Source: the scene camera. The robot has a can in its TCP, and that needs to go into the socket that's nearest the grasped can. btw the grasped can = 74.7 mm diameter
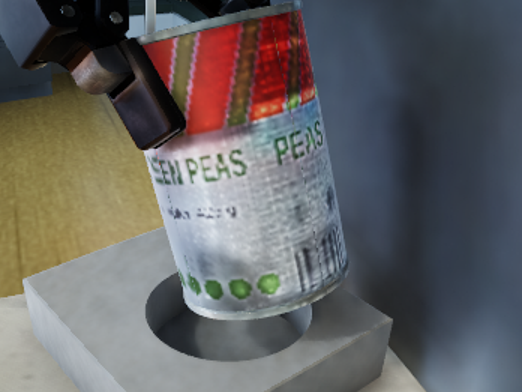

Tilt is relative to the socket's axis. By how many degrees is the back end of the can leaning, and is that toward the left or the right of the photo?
14°, toward the left.
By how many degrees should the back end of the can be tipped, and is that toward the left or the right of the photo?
14°, toward the right.
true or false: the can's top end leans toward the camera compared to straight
false
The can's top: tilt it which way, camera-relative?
Toward the camera.
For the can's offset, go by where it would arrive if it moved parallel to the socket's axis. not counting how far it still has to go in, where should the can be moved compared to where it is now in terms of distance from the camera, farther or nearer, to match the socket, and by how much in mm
nearer, 1.9 mm
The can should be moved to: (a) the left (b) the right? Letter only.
a
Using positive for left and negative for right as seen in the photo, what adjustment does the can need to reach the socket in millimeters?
+16.4 mm
